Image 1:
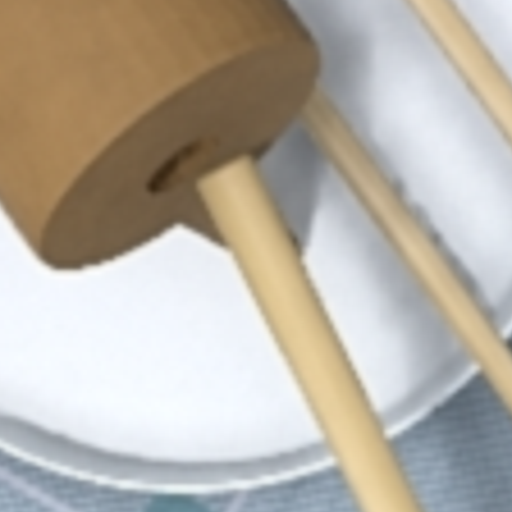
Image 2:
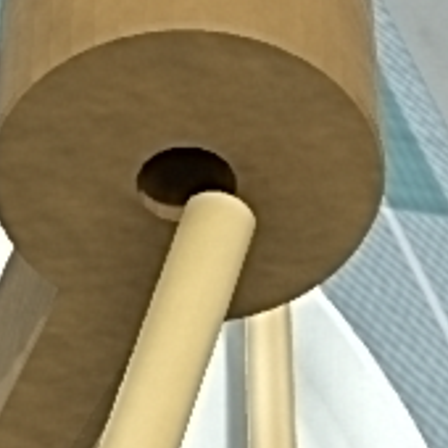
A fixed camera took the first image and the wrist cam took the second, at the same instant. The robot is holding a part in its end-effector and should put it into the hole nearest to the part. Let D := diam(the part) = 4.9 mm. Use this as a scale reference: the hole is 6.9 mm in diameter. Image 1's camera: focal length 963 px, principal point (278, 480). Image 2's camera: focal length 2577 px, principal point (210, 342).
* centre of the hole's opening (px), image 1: (183, 165)
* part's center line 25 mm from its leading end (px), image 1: (354, 434)
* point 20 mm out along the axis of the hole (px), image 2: (185, 393)
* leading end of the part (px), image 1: (221, 165)
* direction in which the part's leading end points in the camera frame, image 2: [0.27, -0.81, 0.52]
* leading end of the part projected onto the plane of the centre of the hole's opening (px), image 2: (222, 189)
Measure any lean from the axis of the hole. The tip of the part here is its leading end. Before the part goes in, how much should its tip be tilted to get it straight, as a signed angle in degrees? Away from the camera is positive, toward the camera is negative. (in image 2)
+12°
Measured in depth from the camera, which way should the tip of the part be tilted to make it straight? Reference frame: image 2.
Away from the camera
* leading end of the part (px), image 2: (222, 209)
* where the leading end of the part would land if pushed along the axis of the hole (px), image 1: (206, 143)
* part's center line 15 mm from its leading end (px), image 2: (160, 388)
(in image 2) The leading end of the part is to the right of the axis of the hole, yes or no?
yes
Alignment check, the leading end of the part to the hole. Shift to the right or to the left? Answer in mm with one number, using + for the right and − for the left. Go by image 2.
-2.5
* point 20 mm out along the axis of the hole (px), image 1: (328, 368)
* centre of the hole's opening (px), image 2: (186, 184)
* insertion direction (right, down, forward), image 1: [-0.58, -0.81, -0.01]
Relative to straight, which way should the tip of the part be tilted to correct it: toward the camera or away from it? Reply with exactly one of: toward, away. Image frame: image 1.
away
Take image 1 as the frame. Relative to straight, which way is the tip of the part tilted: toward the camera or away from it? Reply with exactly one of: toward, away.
toward
